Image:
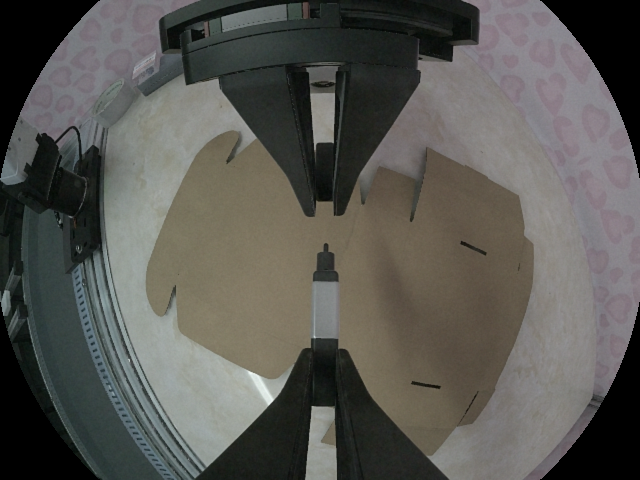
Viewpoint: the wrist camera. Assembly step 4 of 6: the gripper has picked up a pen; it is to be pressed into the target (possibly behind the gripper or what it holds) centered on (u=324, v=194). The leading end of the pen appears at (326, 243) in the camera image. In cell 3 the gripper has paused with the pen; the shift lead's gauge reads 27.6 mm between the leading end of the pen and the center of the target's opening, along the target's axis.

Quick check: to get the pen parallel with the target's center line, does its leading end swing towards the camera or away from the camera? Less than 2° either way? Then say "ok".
ok
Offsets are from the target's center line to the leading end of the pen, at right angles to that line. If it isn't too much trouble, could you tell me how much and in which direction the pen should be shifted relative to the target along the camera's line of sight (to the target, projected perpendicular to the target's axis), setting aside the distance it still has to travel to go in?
6.9 mm toward the camera
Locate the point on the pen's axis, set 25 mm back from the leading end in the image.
(325, 288)
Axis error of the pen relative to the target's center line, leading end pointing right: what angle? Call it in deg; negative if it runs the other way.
0
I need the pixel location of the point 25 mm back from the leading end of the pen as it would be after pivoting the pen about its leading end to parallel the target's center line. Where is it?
(325, 288)
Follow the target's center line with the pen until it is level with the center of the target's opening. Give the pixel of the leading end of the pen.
(326, 201)
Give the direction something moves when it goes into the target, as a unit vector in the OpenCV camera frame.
[0.02, -0.89, 0.45]
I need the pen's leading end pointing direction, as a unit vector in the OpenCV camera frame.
[0.02, -0.90, 0.44]
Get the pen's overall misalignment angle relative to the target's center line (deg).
1
